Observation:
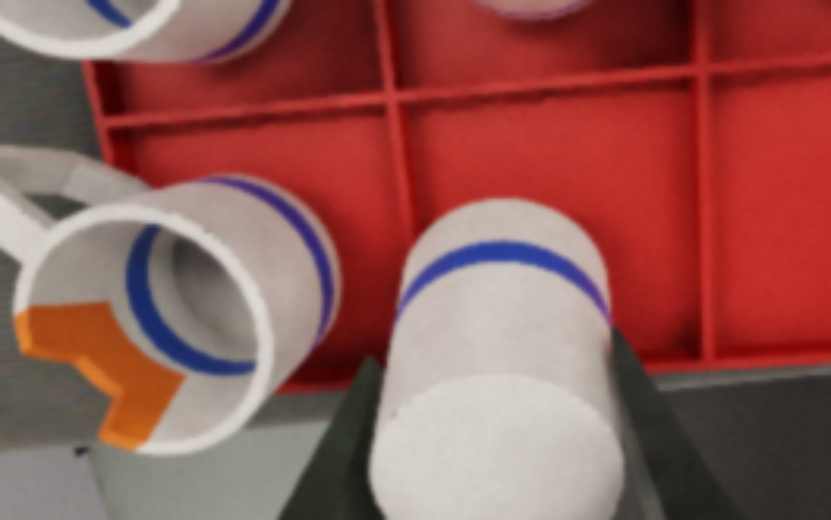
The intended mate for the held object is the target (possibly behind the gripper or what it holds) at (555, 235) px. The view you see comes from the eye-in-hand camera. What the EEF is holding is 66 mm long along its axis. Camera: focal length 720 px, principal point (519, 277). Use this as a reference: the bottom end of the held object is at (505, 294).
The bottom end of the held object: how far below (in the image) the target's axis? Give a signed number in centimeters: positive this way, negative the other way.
+1.3
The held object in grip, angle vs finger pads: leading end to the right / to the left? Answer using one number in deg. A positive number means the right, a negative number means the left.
0
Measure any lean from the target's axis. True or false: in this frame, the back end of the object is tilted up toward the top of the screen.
False
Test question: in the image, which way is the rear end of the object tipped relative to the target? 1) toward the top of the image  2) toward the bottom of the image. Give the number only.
2
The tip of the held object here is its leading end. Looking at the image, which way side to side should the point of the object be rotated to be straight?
Right
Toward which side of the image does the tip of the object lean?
Left
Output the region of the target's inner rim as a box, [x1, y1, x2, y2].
[396, 74, 703, 376]
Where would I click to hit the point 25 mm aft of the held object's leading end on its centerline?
(502, 349)
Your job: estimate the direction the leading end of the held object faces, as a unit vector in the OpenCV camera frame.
[0.00, -0.47, 0.89]
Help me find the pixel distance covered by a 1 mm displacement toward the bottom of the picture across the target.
3.7
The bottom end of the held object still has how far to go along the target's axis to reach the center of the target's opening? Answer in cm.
Can't tell exactly from nearly end-on: about 0 to 1.7 cm. A look from the side would settle it.
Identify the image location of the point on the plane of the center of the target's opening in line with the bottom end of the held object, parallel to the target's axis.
(508, 281)
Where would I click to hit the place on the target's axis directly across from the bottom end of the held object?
(554, 246)
